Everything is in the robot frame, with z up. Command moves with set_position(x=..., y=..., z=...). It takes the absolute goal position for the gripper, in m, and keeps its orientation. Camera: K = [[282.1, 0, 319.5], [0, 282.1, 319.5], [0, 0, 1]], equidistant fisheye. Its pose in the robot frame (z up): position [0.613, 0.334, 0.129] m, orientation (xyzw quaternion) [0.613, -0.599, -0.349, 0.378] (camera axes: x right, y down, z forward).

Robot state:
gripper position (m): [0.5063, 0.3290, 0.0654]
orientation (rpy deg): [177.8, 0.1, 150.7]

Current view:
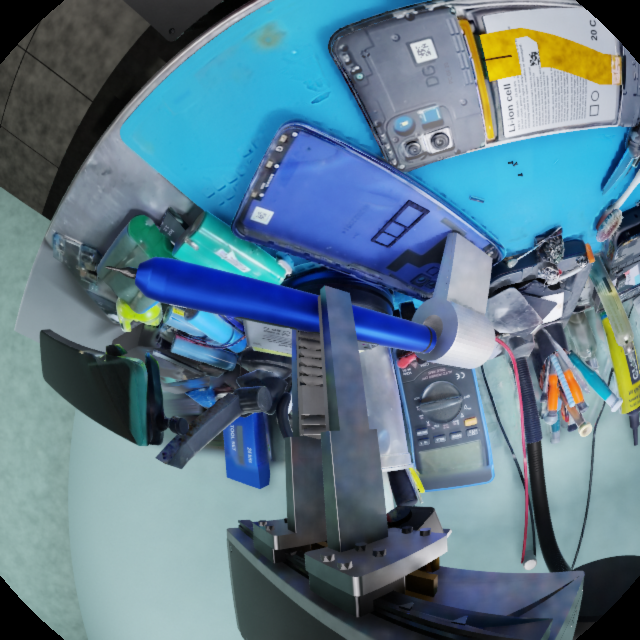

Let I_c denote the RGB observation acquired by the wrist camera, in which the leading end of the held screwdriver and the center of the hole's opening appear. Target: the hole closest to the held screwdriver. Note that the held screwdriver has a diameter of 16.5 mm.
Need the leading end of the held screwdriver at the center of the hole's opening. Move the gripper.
set_position(x=0.5073, y=0.3249, z=0.0583)

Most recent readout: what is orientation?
[177.8, 0.1, 150.7]

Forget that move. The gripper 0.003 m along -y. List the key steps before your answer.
Now at [0.5063, 0.3290, 0.0654]
Move by [0.0000, -0.0030, 0.0000]
x: 0.5063 + 0.0000 = 0.5063
y: 0.3290 - 0.0030 = 0.3260
z: 0.0654 + 0.0000 = 0.0654
Final answer: set_position(x=0.5063, y=0.3260, z=0.0654)
